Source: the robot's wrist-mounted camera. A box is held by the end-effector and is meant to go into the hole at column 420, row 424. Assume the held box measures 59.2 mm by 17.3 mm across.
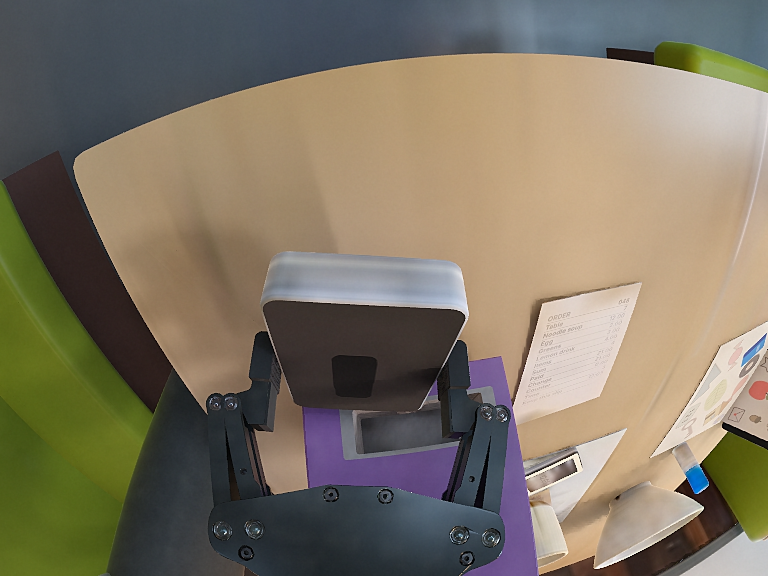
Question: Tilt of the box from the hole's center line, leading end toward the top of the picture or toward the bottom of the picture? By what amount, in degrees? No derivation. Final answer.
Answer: Down, 10°
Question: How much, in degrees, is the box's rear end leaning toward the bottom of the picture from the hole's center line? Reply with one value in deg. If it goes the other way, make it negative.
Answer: -10
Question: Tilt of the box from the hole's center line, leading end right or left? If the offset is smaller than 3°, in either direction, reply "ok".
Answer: Left
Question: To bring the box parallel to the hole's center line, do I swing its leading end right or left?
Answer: Right
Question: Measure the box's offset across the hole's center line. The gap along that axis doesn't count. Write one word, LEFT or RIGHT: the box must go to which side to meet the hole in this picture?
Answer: RIGHT
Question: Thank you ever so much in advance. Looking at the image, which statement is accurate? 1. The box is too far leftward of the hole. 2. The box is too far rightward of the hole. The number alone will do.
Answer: 1
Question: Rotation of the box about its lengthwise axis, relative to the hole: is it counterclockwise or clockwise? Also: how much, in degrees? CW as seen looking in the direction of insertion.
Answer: Clockwise, 7°
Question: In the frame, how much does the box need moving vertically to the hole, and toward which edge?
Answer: 14.4 mm, toward the bottom edge
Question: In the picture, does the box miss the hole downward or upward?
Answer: It misses upward in the picture.
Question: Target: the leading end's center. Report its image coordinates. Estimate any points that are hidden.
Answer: x=357, y=393
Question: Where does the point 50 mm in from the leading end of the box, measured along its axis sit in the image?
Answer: x=361, y=344
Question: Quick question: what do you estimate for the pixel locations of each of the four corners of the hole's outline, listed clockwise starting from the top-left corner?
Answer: x=352, y=410, x=480, y=391, x=489, y=435, x=356, y=454
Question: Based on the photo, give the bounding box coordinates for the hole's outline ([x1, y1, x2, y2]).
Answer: [352, 391, 489, 454]
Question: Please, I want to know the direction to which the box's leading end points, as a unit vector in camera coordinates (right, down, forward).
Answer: [-0.09, 0.61, 0.79]
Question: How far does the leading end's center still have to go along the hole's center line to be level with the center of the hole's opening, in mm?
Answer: Unclear when looking along the axis: about 3 to 22 mm. A side view would settle it.
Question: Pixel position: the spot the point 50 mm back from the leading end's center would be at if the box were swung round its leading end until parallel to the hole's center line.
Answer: x=340, y=366
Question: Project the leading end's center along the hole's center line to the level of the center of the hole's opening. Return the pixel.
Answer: x=358, y=396
